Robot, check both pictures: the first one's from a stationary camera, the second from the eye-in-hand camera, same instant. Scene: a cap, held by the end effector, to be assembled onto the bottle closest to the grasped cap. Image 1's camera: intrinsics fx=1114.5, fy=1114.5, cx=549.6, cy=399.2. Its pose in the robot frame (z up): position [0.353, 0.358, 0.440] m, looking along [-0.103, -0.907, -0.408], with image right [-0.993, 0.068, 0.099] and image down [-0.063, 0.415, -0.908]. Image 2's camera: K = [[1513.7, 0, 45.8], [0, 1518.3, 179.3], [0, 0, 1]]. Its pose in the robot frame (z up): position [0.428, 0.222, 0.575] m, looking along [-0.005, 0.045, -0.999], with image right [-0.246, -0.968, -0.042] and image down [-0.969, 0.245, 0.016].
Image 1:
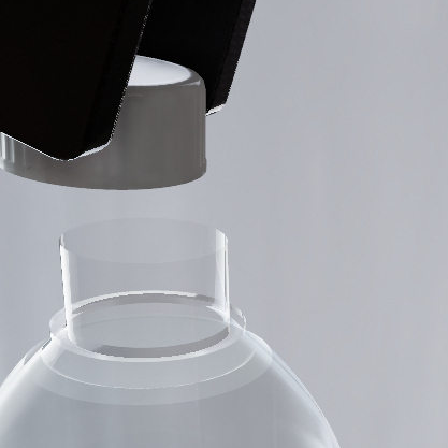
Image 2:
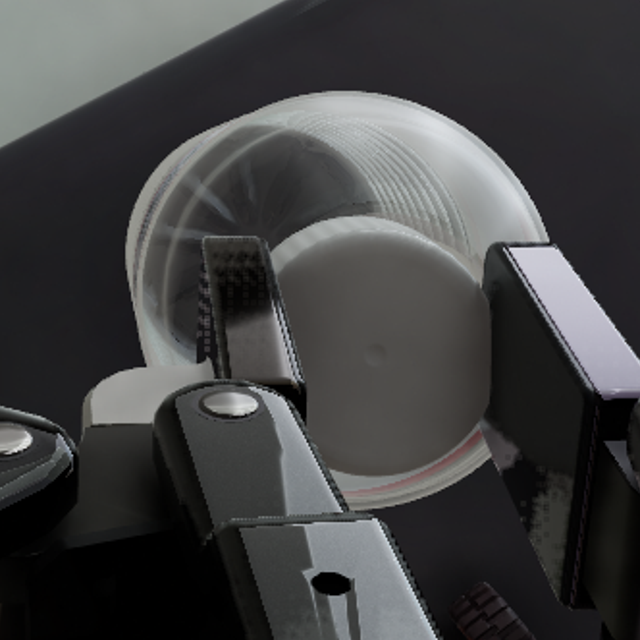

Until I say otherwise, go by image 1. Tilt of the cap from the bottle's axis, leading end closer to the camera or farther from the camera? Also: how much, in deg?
Farther, 1°
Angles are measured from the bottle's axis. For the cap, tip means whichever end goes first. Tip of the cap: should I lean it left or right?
Right.
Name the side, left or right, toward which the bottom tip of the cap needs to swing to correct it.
right
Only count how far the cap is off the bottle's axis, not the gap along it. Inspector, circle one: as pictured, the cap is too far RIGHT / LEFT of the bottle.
Left
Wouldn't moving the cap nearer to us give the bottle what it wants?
No
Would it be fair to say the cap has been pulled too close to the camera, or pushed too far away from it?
pulled
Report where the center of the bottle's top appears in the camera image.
(149, 318)
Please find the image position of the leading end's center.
(103, 161)
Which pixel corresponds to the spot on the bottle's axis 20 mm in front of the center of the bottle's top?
(143, 191)
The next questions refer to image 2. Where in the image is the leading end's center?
(356, 335)
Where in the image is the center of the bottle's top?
(386, 322)
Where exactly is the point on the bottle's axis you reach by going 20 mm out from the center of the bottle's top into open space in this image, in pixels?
(416, 340)
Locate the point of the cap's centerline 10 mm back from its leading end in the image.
(371, 350)
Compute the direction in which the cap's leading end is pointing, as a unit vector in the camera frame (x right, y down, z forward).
[0.05, -0.06, 1.00]
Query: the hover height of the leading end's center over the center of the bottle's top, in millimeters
25.8 mm
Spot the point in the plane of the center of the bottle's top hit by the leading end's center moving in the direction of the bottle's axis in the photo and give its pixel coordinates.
(324, 312)
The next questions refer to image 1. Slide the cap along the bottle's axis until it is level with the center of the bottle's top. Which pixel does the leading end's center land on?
(114, 334)
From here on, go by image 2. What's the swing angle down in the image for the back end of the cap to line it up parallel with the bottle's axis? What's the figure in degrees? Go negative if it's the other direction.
-2
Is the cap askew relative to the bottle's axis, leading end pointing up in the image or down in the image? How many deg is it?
Up, 2°
